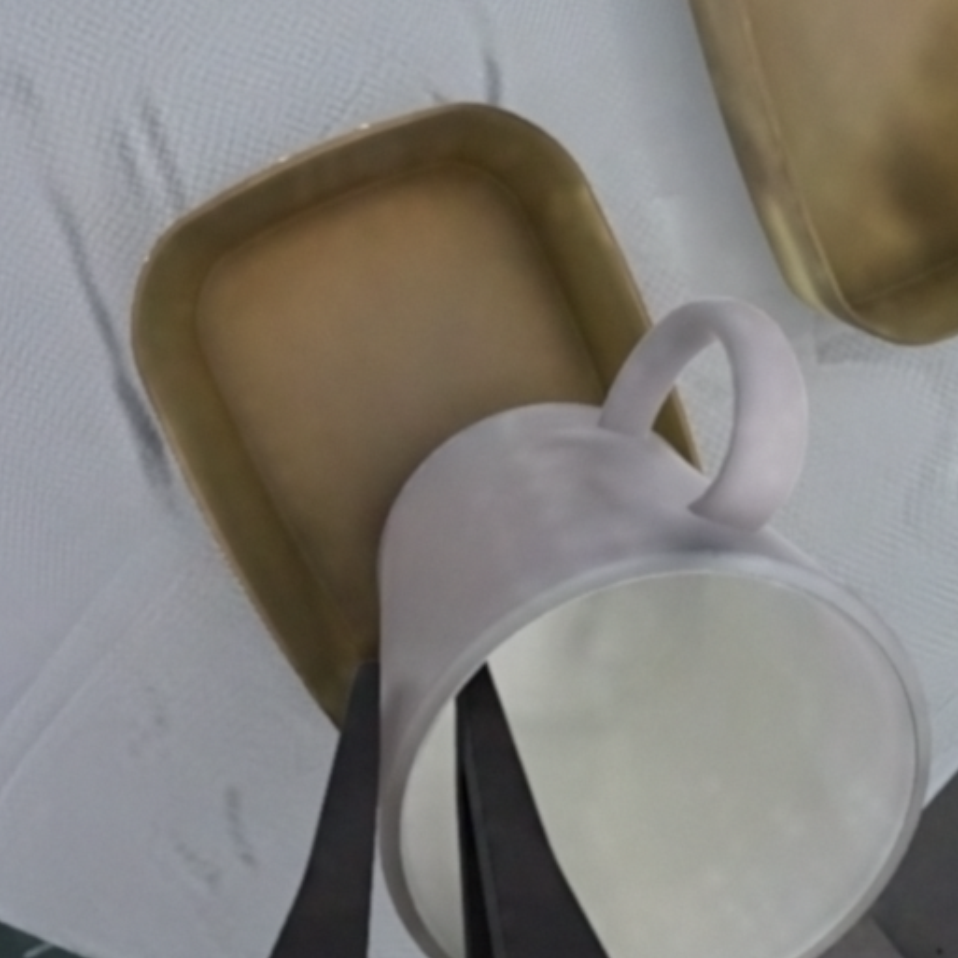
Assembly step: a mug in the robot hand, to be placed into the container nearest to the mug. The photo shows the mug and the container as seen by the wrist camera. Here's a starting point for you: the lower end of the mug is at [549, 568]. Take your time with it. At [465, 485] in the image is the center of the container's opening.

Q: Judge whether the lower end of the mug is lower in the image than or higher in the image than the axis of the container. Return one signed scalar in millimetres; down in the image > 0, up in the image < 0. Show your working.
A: Leading end at [549, 568], container at [465, 485]
Gap along the axis ≈ 9.5 mm
Pushed straight in, it lands at [540, 554]
Its miss has a component of 74.2 px down in the image
Scale that way ≈ 3.68 px/mm
Offset = 74.2 / 3.68 = 20.2 mm
Final answer: +20.2
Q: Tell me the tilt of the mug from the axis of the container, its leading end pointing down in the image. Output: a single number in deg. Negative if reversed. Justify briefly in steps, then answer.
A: Leading end at [549, 568]
50 mm back along its center line: [600, 674]
If it were straight, that would be at [613, 663]
The difference has a component of 9.4 px down in the image
At about 4.63 px/mm, that's 9.4 / 4.63 = 2.0 mm
Its back end leans asin(2.0 / 50) = 2° that way, so its leading end points up in the image
Final answer: -2
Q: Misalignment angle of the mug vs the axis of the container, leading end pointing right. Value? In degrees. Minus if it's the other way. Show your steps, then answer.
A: Leading end at [549, 568]
50 mm back along its center line: [600, 674]
If it were straight, that would be at [613, 663]
The difference has a component of 12.9 px left
At about 4.93 px/mm, that's 12.9 / 4.93 = 2.6 mm
Its back end leans asin(2.6 / 50) = 3° that way, so its leading end points right
Final answer: +3
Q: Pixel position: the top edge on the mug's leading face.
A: [553, 401]
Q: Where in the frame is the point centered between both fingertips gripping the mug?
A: [419, 666]
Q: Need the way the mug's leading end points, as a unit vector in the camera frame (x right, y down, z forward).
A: [-0.15, -0.30, 0.94]
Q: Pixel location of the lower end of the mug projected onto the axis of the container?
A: [471, 496]
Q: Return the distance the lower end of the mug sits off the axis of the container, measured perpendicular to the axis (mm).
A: 28.2 mm
